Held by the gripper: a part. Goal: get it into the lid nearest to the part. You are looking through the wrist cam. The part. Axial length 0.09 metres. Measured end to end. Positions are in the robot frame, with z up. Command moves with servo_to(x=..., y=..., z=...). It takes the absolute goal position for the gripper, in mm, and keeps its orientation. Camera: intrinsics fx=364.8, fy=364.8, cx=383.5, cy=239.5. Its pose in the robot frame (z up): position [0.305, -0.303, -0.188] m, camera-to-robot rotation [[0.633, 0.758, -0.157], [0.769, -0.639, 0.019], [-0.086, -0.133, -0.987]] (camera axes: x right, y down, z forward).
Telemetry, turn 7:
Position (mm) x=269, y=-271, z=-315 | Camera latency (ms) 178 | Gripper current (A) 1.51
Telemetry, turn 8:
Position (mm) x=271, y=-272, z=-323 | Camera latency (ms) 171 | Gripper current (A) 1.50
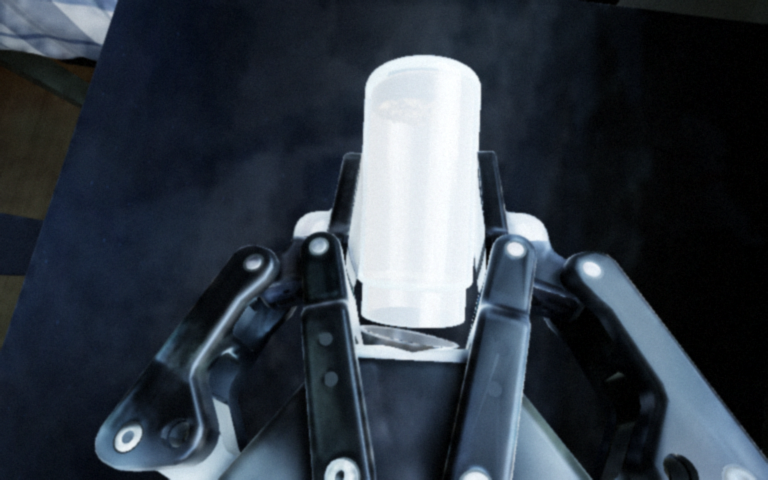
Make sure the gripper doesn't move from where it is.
servo_to(x=271, y=-272, z=-323)

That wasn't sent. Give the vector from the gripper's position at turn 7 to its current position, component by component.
x=2, y=-1, z=-8

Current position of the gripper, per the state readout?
x=271, y=-272, z=-323
